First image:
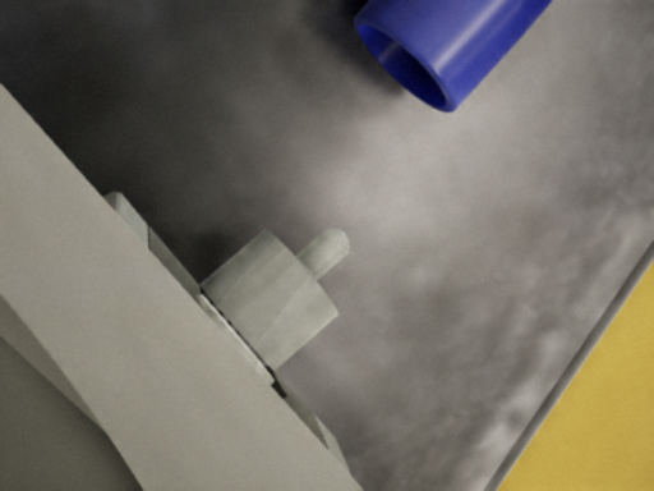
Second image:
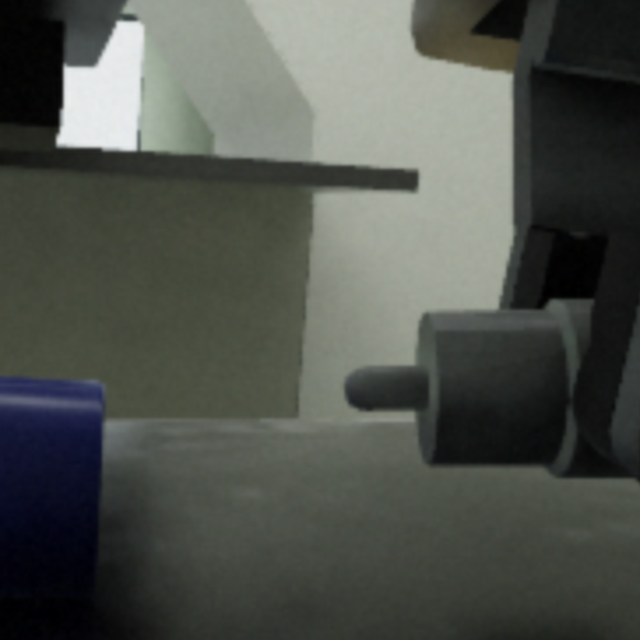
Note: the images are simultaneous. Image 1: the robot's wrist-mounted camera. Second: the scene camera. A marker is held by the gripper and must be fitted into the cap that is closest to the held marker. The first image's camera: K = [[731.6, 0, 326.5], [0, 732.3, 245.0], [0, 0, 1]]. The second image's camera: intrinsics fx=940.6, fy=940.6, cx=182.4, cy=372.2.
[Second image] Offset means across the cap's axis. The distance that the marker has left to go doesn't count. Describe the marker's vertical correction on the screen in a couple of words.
Move it down
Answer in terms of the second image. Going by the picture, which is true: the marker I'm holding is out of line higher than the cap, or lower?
higher
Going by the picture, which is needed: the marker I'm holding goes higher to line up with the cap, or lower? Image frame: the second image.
lower
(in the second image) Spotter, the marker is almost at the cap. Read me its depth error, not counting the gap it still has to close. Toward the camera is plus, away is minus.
-4.0 mm
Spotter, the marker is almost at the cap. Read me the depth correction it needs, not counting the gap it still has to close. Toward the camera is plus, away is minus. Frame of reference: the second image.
+4.0 mm
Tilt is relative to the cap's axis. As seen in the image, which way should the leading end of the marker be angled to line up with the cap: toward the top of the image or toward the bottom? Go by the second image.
top
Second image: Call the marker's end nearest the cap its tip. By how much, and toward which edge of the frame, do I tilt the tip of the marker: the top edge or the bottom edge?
2° toward the top edge
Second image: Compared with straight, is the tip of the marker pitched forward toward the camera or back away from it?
The tip is pitched back away from the camera.
